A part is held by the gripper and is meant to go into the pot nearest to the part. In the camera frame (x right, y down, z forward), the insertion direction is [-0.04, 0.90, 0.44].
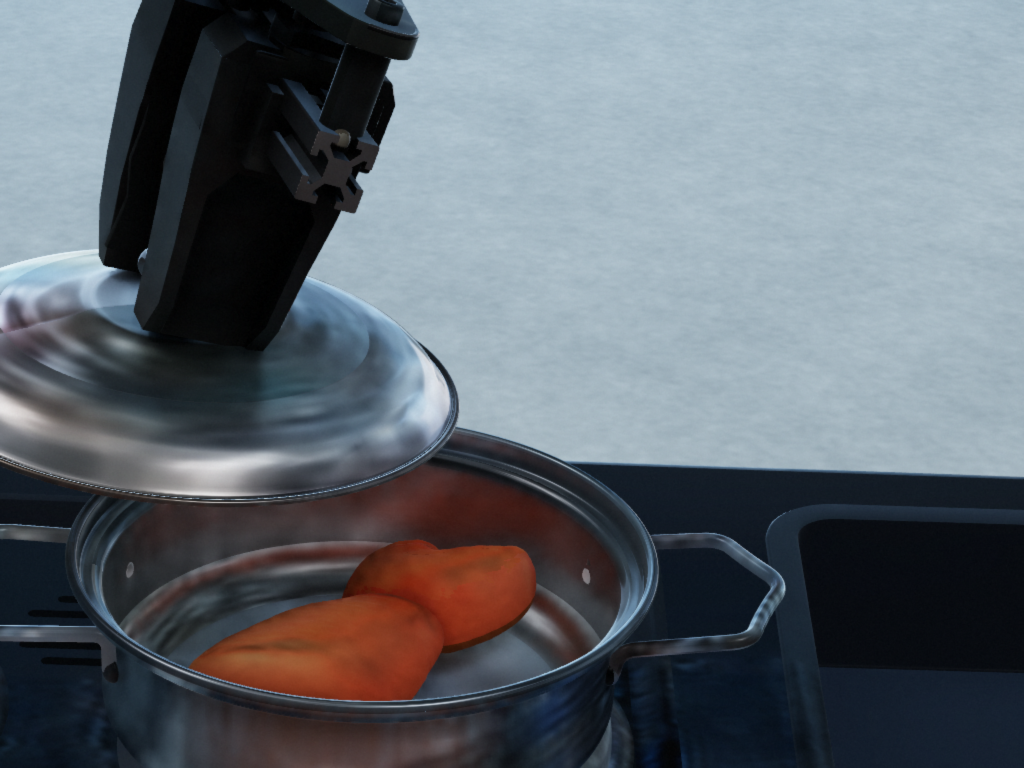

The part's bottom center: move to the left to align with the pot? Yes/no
No
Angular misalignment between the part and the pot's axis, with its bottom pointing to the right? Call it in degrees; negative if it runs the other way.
-5
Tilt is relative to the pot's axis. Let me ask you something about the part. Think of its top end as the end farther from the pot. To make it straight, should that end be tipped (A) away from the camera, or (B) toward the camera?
B
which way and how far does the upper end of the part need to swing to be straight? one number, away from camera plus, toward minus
-2°
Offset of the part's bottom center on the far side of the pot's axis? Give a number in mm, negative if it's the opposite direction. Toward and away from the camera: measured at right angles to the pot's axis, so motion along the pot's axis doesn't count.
9.7
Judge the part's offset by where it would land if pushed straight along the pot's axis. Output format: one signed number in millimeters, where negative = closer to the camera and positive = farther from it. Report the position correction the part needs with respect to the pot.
-9.7
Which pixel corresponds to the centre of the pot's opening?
(364, 550)
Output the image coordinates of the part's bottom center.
(179, 384)
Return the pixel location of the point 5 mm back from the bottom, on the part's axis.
(181, 357)
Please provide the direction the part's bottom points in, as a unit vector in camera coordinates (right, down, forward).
[-0.13, 0.91, 0.40]
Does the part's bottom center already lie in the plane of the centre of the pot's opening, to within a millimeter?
No
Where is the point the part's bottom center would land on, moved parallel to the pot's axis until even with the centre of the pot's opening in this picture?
(180, 522)
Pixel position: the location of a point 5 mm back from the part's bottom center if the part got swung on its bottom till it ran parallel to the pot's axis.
(178, 358)
